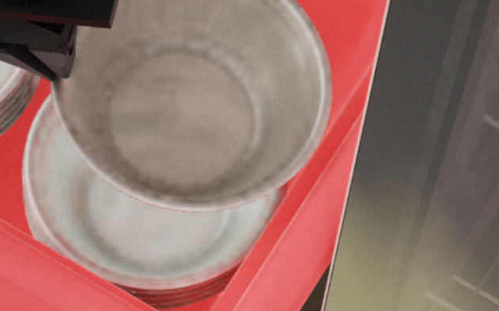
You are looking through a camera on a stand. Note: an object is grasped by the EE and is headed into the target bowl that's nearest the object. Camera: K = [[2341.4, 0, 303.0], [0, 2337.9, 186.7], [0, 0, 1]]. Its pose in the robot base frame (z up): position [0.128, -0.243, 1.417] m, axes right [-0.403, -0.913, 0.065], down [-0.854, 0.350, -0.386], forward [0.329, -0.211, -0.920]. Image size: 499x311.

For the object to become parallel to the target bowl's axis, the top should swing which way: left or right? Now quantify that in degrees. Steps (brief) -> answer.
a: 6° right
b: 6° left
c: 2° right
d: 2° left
Lower end at (179, 119)
50 mm back along its center line: (191, 82)
If it were straight, that would be at (181, 80)
The difference has a component of 10.0 px right
At about 1.92 px/mm, that's 10.0 / 1.92 = 5.2 mm
Its top leans asin(5.2 / 50) = 6° that way, so its lower end points left
=> b
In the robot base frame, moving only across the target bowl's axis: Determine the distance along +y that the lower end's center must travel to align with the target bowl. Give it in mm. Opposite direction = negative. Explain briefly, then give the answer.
Move right ≈ -11.3 mm, along [-0.41, -0.91, 0.00]
Move to the far side ≈ -7.6 mm, along [0.91, -0.41, 0.00]
y: -11.3 × -0.91 + -7.6 × -0.41 = 13.4 mm
=> 13.4
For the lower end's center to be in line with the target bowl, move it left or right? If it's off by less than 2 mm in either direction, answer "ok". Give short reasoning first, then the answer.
Lower end at (179, 119), target bowl at (157, 164)
Gap along the axis ≈ 44.2 mm
Pushed straight in, it lands at (178, 152)
Its miss has a component of 20.4 px right
Scale that way ≈ 1.8 px/mm
Offset = 20.4 / 1.8 = 11.3 mm
=> Left
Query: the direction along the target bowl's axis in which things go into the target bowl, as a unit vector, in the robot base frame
[0.00, 0.00, -1.00]
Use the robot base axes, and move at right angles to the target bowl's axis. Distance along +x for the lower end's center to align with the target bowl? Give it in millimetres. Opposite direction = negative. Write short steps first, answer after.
Move right ≈ -11.3 mm, along [-0.41, -0.91, 0.00]
Move to the far side ≈ -7.6 mm, along [0.91, -0.41, 0.00]
x: -11.3 × -0.41 + -7.6 × 0.91 = -2.3 mm
=> -2.3
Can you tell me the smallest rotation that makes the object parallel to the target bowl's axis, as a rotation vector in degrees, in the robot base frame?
[-5, 3, 0]
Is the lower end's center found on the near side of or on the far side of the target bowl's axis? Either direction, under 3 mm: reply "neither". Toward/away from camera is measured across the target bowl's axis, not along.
Far side
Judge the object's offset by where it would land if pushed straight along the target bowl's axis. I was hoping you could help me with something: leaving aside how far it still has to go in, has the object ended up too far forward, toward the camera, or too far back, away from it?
back
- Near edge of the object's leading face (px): (177, 195)
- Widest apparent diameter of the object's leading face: 163 px
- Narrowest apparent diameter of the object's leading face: 147 px
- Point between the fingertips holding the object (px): (63, 69)
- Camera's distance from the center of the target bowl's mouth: 130.4 cm
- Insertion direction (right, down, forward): [-0.06, 0.39, 0.92]
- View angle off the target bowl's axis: 23°
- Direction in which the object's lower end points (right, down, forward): [-0.17, 0.37, 0.92]
